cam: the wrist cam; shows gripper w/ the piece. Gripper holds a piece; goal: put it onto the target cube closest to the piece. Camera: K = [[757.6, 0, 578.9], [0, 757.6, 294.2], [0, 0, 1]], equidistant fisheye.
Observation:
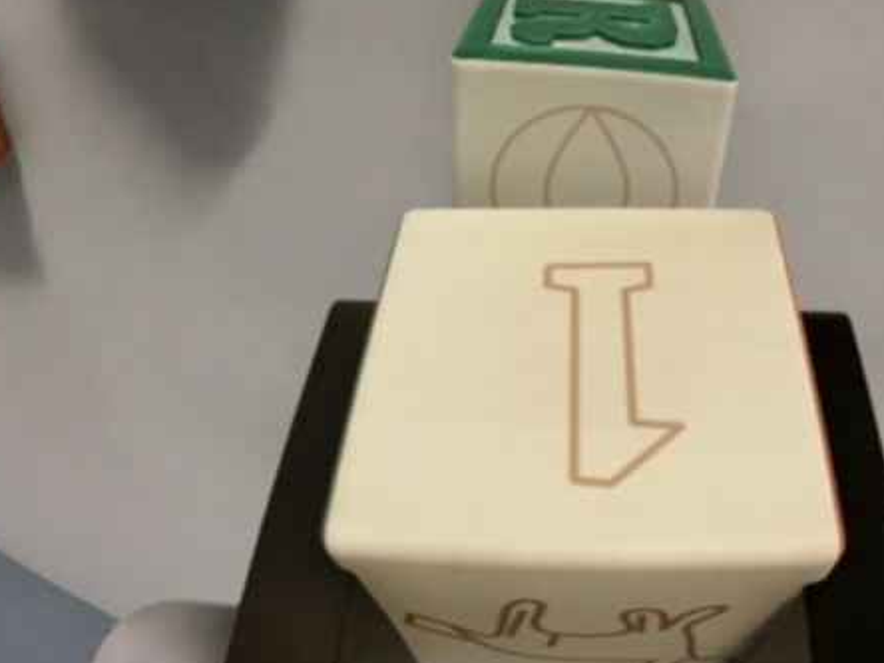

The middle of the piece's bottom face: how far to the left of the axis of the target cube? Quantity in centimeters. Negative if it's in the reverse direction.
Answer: -0.13

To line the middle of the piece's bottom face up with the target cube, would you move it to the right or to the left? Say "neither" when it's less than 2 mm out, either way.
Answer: neither

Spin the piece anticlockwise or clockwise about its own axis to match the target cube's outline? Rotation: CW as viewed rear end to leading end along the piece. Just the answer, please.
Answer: Clockwise

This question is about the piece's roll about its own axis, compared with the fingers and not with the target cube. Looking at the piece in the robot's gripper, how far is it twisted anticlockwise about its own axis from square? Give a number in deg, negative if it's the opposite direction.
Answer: +1

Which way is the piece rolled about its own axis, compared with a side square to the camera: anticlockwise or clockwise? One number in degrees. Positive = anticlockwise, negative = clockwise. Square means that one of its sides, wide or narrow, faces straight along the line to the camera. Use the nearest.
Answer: +2

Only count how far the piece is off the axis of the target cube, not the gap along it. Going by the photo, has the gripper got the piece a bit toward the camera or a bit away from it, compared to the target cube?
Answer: A bit away from the camera, 3.2 mm.

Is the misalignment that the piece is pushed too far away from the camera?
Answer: Yes

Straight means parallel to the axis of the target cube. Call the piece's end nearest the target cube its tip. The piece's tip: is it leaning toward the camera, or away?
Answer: toward

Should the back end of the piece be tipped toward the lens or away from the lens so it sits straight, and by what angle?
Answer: Toward the lens, 8°

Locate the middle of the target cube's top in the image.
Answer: (583, 193)

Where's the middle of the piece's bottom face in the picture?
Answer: (589, 321)

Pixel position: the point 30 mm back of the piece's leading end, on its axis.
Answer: (581, 635)

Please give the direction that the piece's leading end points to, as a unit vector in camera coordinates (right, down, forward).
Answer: [0.03, -0.74, 0.68]

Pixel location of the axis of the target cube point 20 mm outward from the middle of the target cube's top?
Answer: (576, 312)

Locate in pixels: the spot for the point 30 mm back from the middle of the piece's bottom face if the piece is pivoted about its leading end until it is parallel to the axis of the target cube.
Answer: (577, 614)

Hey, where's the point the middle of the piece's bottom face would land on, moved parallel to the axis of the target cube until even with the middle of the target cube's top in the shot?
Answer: (593, 217)
